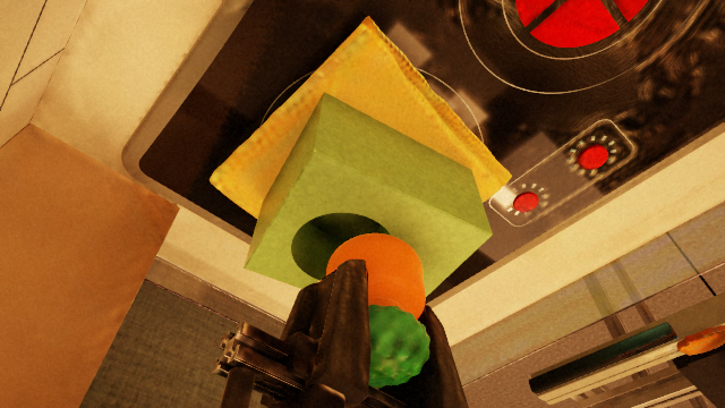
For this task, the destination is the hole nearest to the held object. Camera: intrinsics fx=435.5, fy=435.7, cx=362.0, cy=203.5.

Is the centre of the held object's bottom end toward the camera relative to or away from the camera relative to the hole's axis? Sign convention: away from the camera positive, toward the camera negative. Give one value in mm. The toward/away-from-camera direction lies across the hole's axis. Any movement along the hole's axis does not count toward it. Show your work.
Leading end at (374, 262), hole at (343, 252)
Gap along the axis ≈ 1.0 mm
Pushed straight in, it lands at (374, 260)
Its miss has a component of 8.3 px away from the camera
Scale that way ≈ 1.77 px/mm
Offset = 8.3 / 1.77 = 4.7 mm
=> 4.7
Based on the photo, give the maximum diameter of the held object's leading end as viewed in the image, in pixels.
86 px
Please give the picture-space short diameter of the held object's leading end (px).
59 px
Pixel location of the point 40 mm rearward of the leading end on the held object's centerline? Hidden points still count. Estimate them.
(376, 353)
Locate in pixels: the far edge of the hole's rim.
(343, 285)
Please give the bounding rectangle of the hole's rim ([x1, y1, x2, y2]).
[291, 212, 395, 285]
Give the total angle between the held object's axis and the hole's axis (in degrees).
1 degree
